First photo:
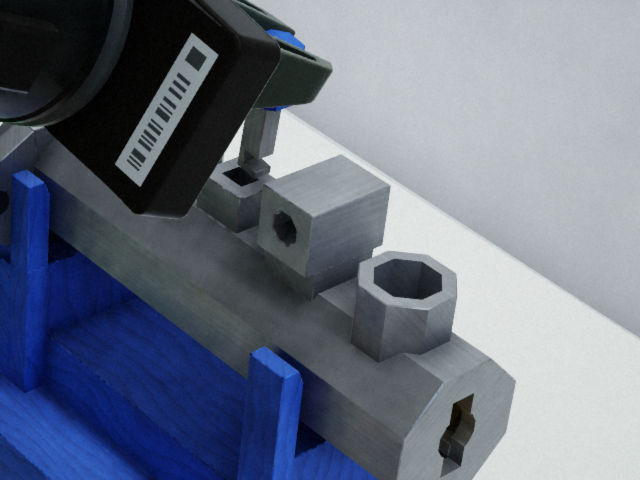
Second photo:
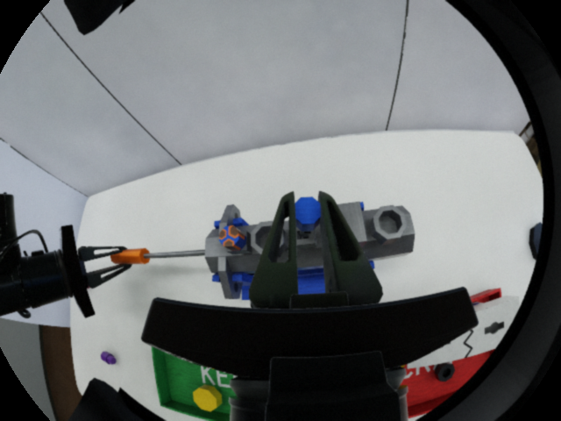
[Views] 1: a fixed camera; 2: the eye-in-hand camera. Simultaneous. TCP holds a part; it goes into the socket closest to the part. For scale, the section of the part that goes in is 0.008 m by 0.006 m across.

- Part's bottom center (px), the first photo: (253, 168)
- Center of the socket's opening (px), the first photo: (240, 176)
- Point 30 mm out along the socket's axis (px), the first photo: (249, 83)
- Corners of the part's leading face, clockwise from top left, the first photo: (236, 164), (253, 157), (270, 173), (253, 179)
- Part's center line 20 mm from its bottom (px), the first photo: (263, 112)
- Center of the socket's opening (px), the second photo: (302, 234)
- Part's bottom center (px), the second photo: (305, 230)
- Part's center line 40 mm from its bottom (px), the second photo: (307, 211)
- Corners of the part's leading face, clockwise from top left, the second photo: (299, 226), (310, 225), (310, 233), (300, 234)
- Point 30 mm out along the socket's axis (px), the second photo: (297, 221)
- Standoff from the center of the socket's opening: 3.1 mm
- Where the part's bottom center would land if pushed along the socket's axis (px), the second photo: (305, 231)
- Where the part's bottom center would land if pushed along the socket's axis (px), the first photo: (252, 178)
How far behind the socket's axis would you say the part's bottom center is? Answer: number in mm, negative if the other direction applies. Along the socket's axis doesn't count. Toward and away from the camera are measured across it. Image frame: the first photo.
-0.2
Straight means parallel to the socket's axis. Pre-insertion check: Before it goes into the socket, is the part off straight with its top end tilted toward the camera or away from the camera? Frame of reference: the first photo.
Its top end is tilted 7° toward the camera.
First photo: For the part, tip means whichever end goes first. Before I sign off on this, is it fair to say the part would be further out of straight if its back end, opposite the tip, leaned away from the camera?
No
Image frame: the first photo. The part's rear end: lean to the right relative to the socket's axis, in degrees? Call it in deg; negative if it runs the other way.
+4
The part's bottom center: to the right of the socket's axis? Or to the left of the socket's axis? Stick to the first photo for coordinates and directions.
Right
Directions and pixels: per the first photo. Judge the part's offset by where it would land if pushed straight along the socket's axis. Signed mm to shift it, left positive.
3.4 mm
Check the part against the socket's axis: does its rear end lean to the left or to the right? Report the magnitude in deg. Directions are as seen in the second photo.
Right, 7°
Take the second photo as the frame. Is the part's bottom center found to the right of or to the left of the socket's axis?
Right
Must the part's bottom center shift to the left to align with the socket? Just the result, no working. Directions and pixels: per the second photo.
Yes
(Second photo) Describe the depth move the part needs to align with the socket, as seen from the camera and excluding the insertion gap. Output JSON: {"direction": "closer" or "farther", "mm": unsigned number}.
{"direction": "closer", "mm": 1.6}
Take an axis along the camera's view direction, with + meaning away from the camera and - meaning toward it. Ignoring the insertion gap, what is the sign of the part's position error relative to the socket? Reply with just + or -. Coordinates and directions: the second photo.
+
